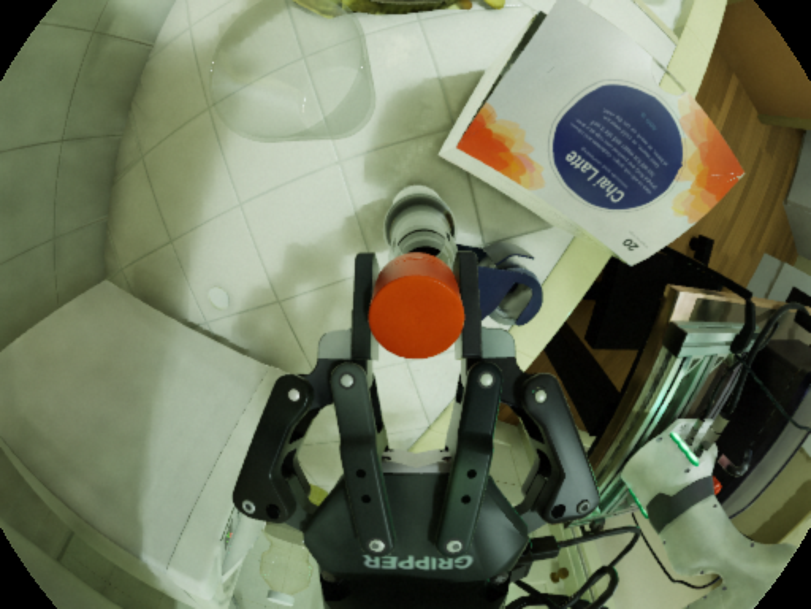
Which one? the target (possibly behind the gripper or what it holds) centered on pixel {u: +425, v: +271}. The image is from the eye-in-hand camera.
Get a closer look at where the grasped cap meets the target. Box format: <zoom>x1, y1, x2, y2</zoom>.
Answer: <zoom>320, 220, 480, 380</zoom>
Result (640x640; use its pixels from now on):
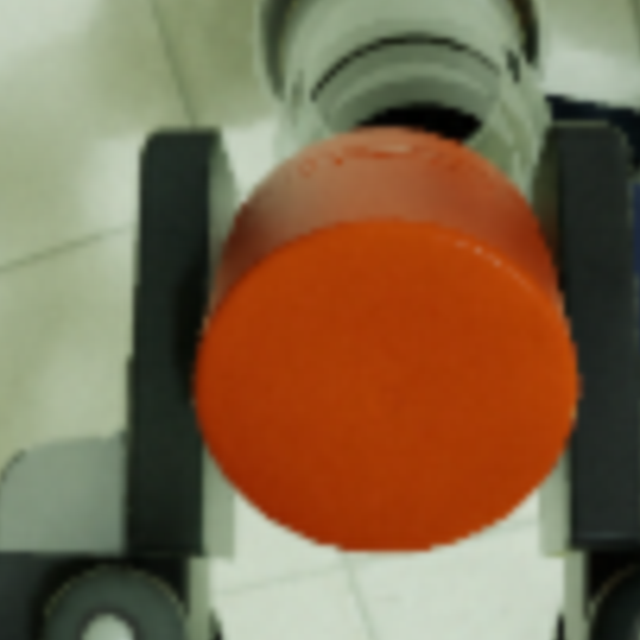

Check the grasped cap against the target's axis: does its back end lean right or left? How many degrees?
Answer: 1° left

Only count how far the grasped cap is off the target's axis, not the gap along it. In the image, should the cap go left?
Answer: No

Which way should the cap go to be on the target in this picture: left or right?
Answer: right

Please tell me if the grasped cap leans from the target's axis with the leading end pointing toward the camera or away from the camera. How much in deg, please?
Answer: 2° toward

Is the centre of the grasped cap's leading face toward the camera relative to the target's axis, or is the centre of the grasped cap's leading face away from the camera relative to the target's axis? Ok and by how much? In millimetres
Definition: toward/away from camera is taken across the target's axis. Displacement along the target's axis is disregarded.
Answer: 5 mm away

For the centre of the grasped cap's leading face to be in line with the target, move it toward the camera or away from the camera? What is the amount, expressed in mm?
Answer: 5 mm toward

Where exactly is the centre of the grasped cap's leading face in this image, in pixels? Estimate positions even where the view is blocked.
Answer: (385, 285)

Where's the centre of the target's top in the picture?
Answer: (421, 205)

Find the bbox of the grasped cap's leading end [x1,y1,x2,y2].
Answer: [220, 127, 548, 426]

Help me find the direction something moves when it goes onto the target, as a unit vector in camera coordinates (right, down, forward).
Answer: [0.02, -0.43, 0.90]

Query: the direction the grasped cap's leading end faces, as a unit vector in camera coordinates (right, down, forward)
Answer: [0.03, -0.46, 0.89]

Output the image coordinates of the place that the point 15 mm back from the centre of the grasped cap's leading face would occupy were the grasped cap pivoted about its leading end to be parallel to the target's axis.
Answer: (388, 354)

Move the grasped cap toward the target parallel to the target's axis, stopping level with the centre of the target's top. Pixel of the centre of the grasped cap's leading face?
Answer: (384, 256)
